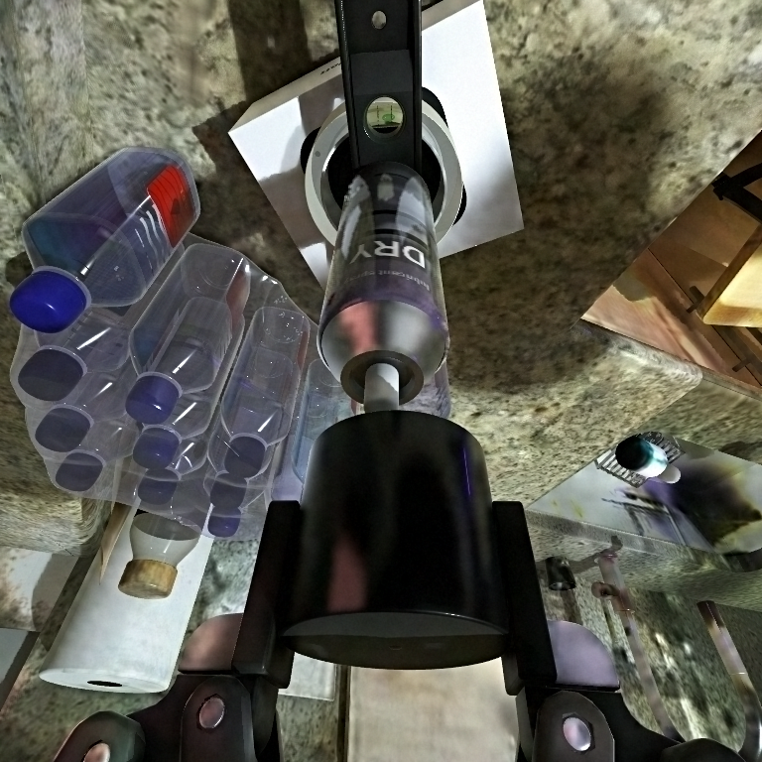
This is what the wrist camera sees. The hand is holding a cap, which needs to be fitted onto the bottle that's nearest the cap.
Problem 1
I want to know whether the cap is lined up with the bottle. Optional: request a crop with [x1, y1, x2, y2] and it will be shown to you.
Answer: [210, 300, 540, 630]
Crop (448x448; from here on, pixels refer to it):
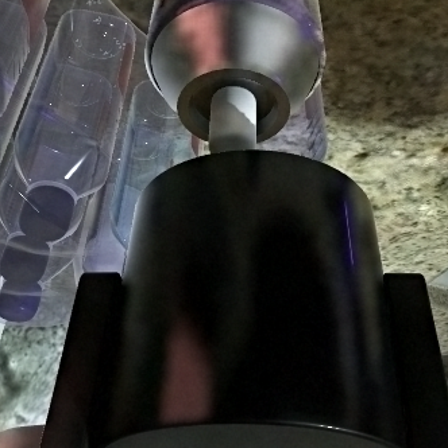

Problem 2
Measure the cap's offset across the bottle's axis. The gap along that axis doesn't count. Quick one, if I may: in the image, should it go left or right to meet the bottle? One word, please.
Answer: left

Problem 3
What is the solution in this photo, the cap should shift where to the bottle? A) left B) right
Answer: A

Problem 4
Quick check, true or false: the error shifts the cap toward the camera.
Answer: True

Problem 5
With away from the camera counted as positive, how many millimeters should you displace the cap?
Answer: 1.6 mm

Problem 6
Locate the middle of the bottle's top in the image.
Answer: [232, 151]

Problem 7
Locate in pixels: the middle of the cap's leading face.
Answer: [252, 225]

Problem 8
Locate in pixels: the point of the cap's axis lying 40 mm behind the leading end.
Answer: [251, 427]

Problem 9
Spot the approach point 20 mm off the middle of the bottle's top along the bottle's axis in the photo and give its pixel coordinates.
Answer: [230, 220]

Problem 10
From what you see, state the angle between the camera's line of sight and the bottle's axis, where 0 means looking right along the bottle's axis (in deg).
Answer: 51°

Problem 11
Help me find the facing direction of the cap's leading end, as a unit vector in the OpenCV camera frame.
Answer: [0.03, -0.72, 0.70]

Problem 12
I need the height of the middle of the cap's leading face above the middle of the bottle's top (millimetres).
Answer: 22.2 mm

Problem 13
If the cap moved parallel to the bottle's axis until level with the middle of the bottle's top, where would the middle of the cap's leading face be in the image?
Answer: [252, 147]

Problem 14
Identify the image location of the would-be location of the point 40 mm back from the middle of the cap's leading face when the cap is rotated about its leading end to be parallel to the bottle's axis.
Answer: [253, 428]

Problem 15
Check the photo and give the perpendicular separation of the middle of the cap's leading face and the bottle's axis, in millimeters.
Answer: 5.2 mm
